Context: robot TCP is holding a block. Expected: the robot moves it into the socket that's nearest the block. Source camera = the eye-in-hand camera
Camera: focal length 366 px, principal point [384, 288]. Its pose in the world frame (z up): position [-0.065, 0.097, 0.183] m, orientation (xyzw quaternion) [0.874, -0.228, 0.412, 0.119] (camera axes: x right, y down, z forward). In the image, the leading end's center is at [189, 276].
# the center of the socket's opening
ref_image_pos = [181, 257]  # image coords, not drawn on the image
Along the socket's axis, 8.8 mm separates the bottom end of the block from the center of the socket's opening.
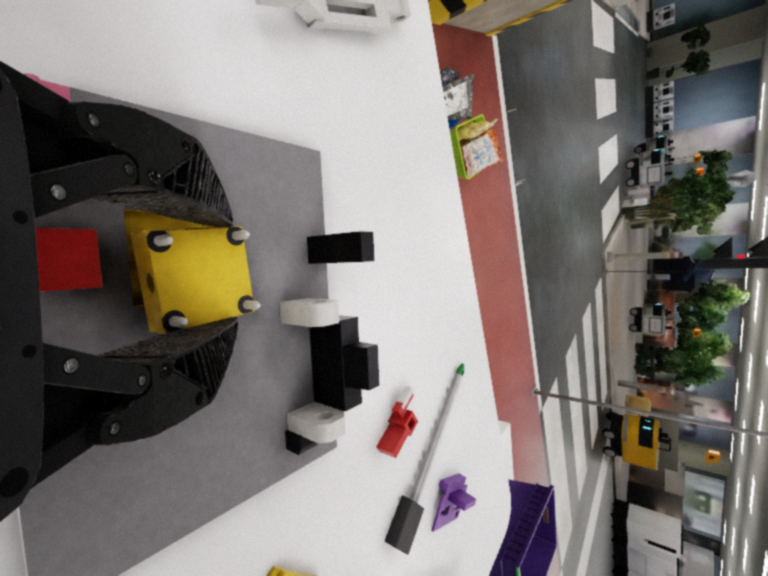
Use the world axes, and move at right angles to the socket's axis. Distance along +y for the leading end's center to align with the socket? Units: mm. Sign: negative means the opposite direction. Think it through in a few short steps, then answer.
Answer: Move toward the bottom of the picture ≈ -10.1 mm, along [-0.42, -0.91, 0.00]
Move to the far side ≈ 0.4 mm, along [0.91, -0.42, 0.00]
y: -10.1 × -0.91 + 0.4 × -0.42 = 9.0 mm
Answer: 9.0
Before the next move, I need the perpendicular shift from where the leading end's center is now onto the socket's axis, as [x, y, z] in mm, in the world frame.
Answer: [4.5, 9.0, 0.0]
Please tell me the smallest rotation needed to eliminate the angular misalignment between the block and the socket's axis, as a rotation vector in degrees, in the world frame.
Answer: [0, -1, 0]
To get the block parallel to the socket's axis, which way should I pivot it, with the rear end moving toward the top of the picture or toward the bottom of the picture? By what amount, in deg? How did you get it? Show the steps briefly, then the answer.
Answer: Leading end at [189, 276]
30 mm back along its center line: [218, 275]
If it were straight, that would be at [217, 276]
The difference has a component of 0.7 px toward the top of the picture
At about 2.17 px/mm, that's 0.7 / 2.17 = 0.3 mm
Its rear end leans asin(0.3 / 30) = 1° that way, so its leading end points toward the bottom of the picture
Answer: down, 1 degree
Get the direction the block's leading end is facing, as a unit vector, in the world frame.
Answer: [-0.01, 0.00, -1.00]
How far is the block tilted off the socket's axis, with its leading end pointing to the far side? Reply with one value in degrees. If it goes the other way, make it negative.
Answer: -1
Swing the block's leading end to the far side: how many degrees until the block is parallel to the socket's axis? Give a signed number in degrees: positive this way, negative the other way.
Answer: 1
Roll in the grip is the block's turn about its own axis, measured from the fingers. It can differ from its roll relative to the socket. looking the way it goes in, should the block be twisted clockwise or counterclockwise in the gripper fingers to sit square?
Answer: clockwise
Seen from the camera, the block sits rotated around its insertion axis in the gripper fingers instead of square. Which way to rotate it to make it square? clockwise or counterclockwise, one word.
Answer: clockwise
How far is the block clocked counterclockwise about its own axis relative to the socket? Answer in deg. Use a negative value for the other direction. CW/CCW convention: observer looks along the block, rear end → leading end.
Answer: 4
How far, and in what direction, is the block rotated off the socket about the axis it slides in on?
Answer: 4 degrees counterclockwise
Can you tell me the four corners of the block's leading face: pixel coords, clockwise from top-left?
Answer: [129, 234], [224, 229], [237, 310], [148, 330]
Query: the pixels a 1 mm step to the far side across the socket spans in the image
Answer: 2.0
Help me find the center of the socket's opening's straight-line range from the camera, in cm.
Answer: 22.1 cm
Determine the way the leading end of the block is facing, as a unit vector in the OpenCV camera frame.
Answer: [-0.78, -0.01, 0.62]
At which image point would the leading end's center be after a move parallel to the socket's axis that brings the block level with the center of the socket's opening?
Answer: [181, 276]
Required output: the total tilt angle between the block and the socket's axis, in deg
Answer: 1 degree
